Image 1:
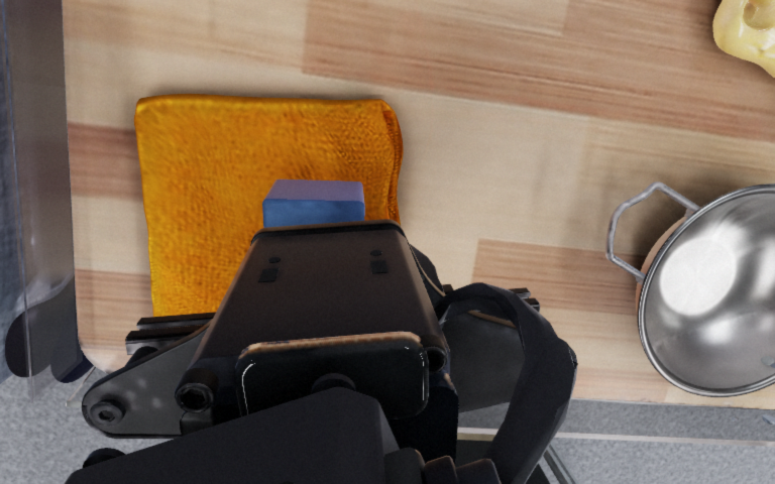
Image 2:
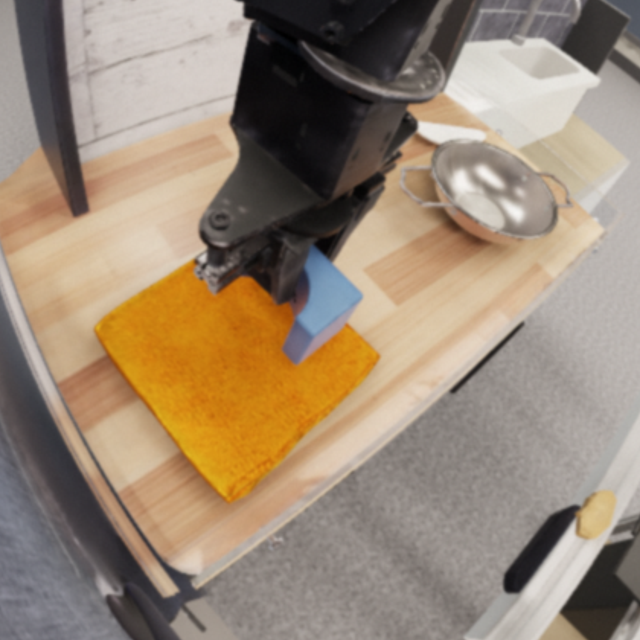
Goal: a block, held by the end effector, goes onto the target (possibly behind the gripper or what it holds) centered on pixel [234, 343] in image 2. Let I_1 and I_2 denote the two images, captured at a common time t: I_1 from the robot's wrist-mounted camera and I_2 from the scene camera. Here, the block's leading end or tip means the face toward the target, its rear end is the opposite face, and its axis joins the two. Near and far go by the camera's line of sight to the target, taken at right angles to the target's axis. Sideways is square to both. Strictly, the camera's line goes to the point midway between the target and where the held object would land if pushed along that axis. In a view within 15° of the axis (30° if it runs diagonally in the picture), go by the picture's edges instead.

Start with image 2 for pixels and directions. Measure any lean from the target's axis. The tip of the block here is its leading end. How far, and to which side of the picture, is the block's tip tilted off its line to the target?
4° to the left
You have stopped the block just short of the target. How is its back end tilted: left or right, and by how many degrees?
Right, 4°
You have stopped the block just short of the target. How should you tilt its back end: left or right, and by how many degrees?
Left, 4°
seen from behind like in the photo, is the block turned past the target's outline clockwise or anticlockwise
clockwise
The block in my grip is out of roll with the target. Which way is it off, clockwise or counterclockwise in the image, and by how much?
Clockwise, by 2°.
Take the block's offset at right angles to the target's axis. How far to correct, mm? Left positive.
17 mm
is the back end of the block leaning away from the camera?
no
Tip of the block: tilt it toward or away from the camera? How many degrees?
Toward, 3°
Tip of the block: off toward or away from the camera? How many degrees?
Away, 3°
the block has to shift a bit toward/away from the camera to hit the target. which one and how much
toward, 12 mm
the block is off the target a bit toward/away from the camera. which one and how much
away, 12 mm
